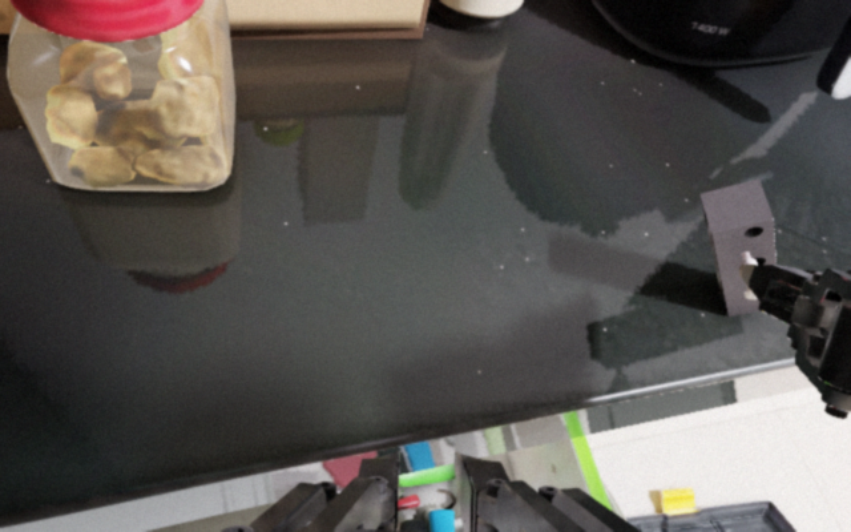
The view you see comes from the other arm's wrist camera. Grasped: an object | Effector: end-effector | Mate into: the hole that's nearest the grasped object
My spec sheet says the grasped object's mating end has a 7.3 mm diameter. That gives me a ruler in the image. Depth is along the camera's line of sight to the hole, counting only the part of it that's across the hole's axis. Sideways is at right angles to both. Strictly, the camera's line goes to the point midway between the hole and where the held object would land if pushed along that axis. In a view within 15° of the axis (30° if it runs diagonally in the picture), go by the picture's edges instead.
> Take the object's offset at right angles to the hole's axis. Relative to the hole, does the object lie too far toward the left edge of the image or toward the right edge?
It lies too far toward the left edge.
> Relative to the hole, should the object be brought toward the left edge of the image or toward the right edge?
It should be brought toward the right edge.
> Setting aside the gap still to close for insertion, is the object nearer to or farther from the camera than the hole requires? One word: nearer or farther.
farther
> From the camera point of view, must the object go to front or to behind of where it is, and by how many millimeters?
To front, 5.6 mm
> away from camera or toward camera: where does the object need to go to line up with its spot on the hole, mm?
toward camera, 5.6 mm
